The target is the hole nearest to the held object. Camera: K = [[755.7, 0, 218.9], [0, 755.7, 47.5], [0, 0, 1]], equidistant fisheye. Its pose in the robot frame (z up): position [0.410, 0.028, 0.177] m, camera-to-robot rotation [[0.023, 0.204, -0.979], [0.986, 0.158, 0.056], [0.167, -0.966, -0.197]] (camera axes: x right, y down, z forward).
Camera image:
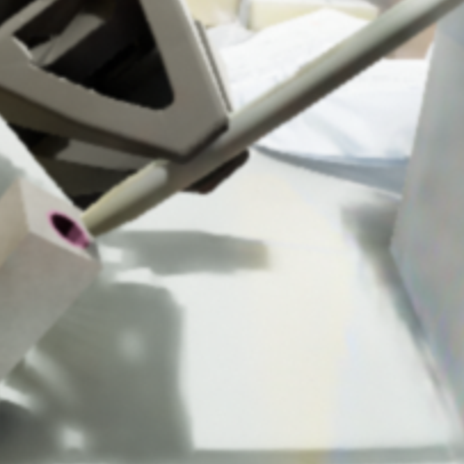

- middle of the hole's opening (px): [68, 229]
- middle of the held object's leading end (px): [87, 226]
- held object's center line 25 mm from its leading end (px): [177, 169]
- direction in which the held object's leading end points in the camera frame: [-0.84, 0.54, -0.08]
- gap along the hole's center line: 4.1 mm
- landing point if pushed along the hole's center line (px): [77, 238]
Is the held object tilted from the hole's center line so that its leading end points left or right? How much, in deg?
left, 17°
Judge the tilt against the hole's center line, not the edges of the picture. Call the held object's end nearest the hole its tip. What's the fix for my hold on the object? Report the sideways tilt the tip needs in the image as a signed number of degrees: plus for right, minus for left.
17°
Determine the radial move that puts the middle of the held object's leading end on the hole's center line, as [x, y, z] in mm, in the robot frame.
[-0.9, -2.5, 1.5]
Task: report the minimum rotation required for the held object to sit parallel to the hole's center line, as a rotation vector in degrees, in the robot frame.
[18, 7, -4]
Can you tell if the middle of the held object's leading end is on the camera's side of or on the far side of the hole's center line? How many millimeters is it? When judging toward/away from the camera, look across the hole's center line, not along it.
camera's side, 0.5 mm
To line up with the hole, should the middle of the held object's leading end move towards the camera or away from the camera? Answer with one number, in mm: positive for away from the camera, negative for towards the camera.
0.5
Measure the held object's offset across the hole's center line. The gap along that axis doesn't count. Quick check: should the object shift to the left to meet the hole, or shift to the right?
It should shift to the left.
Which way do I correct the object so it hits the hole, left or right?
left
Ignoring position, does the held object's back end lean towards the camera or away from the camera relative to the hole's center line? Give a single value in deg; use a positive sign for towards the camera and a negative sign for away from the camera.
-11
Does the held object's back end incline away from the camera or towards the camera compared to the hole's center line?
away
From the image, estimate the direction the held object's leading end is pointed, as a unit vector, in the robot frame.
[0.16, -0.75, -0.64]
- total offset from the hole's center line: 3.1 mm
